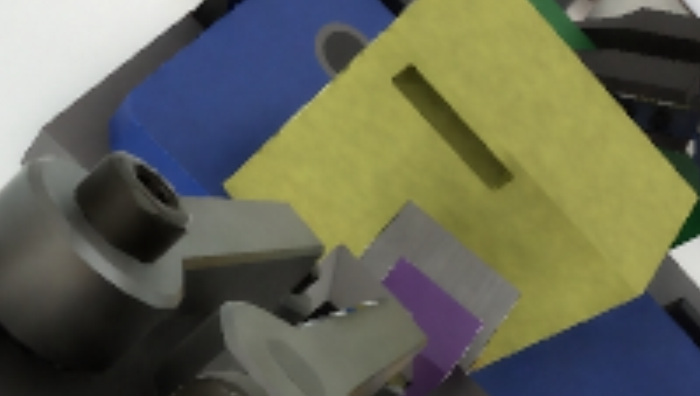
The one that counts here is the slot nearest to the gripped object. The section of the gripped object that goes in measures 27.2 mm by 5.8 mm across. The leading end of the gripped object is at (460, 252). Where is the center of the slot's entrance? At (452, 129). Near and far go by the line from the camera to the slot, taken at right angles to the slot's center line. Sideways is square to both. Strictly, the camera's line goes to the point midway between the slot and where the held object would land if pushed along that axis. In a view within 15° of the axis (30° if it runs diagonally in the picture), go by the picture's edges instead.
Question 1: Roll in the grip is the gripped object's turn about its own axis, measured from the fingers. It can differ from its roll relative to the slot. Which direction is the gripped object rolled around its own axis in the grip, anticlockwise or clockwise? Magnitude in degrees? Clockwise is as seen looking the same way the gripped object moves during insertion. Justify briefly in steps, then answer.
Across its leading end, its midline runs from (403, 205) to (516, 299)
Square in the fingers, that would run from (411, 198) to (508, 305)
So it's rolled about 12° anticlockwise
Answer: anticlockwise, 12°
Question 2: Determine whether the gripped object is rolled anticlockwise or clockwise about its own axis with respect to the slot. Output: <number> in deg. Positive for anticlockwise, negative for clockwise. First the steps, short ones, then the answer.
Across its leading end, its midline runs from (403, 205) to (516, 299)
Matched to the slot, that would run from (410, 198) to (508, 304)
So it's rolled about 11° anticlockwise
Answer: 11
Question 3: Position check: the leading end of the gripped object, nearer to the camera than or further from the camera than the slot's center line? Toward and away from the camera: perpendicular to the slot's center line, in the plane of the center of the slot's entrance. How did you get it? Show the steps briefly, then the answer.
Leading end at (460, 252), slot at (452, 129)
Gap along the axis ≈ 13.6 mm
Pushed straight in, it lands at (493, 209)
Its miss has a component of 35.8 px further from the camera
Scale that way ≈ 3.65 px/mm
Offset = 35.8 / 3.65 = 9.8 mm
Answer: further
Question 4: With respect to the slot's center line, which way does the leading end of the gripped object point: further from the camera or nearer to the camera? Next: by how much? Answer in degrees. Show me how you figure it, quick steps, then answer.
If it were straight, the gripped object would be seen about 50° from end-on
It's seen about 48° from end-on
Its rear end leans 50 - 48 = 2° nearer to the camera, so its leading end points further from the camera
Answer: further, 2°
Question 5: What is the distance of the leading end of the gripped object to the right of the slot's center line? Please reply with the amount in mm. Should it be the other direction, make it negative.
15.5
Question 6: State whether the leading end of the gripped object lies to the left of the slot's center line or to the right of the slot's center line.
right
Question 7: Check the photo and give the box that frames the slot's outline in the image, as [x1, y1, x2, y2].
[389, 61, 516, 193]
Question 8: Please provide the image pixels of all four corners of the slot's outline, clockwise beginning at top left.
(389, 80), (410, 61), (516, 177), (492, 193)
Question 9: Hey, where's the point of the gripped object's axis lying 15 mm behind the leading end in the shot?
(421, 302)
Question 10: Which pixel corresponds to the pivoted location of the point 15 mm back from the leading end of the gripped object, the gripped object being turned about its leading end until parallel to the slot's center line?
(420, 303)
